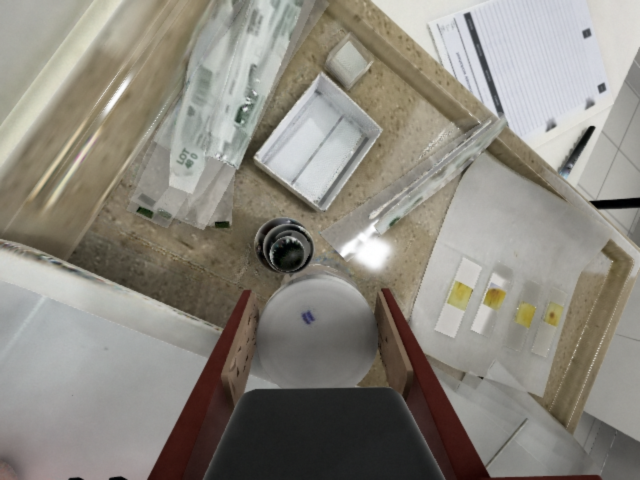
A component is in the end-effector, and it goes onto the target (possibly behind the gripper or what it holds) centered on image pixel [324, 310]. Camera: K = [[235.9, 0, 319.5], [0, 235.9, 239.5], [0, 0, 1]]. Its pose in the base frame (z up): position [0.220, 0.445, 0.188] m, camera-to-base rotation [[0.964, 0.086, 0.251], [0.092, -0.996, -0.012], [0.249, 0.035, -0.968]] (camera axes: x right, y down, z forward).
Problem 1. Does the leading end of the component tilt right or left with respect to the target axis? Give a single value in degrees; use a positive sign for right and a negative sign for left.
+13

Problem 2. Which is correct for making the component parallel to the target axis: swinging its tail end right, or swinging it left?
Right

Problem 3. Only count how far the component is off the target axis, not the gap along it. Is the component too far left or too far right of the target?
left

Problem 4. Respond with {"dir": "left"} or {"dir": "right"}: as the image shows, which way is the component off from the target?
{"dir": "left"}

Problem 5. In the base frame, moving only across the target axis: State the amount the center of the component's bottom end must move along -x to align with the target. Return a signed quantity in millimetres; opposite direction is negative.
-11

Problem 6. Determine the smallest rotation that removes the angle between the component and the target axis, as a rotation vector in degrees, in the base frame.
[-2, 13, 0]

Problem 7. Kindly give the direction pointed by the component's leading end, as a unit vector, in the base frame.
[0.23, 0.03, -0.97]

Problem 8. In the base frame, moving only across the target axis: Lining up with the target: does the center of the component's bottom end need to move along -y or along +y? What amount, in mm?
+y, 1 mm

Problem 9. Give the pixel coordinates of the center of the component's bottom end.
[317, 331]

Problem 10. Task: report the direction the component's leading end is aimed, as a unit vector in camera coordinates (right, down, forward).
[-0.02, -0.04, 1.00]

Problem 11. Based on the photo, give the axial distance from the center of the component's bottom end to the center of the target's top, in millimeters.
27 mm

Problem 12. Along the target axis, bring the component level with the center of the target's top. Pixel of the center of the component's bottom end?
[306, 312]

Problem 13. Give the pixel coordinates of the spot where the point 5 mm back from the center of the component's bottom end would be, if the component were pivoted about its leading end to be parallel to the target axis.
[319, 335]

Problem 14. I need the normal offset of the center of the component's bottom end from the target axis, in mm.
11 mm
